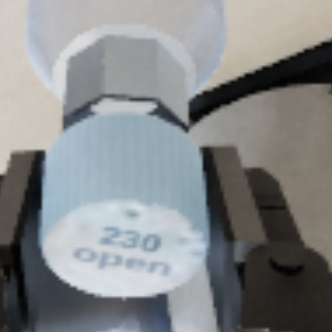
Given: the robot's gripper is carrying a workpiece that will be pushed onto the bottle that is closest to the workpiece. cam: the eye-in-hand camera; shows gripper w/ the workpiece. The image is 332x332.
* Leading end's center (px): (122, 168)
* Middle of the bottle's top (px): (122, 140)
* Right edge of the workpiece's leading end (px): (203, 168)
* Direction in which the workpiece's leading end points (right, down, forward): [0.07, -0.70, 0.71]
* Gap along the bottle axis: 3.7 mm
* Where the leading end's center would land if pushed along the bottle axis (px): (123, 155)

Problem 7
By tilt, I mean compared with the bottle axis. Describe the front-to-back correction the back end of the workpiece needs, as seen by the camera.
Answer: Leaning away from the camera

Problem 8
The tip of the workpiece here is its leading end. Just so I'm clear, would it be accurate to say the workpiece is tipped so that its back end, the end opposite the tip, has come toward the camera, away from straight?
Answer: Yes

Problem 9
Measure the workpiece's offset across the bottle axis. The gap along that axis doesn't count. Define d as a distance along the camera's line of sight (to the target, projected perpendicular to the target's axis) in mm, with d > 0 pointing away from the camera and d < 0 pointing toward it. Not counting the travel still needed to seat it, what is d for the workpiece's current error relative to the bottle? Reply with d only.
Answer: 4.9

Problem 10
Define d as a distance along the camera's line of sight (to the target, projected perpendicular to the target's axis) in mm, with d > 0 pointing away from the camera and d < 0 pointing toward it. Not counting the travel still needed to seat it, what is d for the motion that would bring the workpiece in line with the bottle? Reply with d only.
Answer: -4.9
